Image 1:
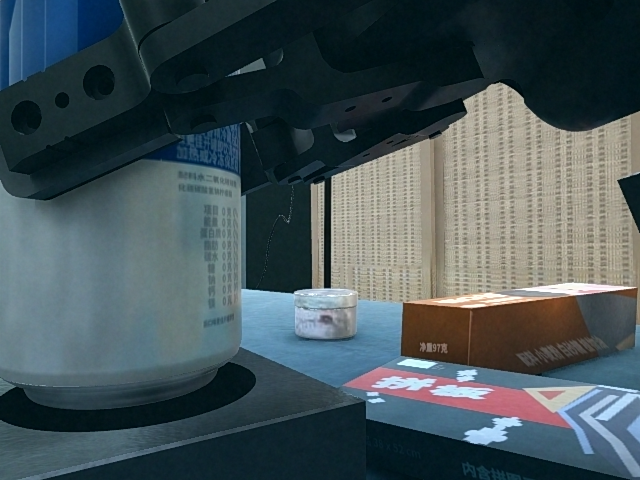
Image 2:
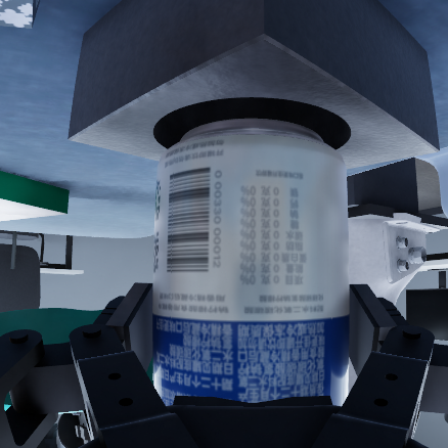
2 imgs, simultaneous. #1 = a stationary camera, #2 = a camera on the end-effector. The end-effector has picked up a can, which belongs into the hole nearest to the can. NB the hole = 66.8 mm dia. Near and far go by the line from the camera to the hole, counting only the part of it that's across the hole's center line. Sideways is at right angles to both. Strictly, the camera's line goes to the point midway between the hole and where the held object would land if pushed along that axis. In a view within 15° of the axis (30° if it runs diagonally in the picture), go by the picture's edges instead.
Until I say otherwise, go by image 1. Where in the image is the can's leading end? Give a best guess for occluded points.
(127, 381)

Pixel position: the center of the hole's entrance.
(136, 385)

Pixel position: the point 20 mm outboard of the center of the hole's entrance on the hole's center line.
(136, 314)

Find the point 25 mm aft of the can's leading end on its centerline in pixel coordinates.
(127, 292)

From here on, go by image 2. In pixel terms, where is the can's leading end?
(251, 143)

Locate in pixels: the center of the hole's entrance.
(252, 137)

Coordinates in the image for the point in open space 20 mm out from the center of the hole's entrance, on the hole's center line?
(251, 195)

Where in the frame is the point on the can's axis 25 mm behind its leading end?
(251, 214)

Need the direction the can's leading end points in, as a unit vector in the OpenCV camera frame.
[0.00, -0.99, 0.15]

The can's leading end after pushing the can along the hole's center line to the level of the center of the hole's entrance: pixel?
(251, 140)

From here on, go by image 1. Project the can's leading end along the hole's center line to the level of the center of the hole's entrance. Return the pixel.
(127, 384)

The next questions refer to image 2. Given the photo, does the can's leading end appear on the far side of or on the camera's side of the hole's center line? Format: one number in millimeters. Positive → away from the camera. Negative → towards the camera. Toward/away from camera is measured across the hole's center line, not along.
2.7

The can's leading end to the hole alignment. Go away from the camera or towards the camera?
Towards

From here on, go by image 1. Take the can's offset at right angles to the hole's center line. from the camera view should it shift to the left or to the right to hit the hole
to the right

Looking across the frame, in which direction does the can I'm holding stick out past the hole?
To the left.

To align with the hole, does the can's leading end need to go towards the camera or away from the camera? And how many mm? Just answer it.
1.4 mm towards

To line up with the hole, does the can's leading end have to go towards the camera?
Yes
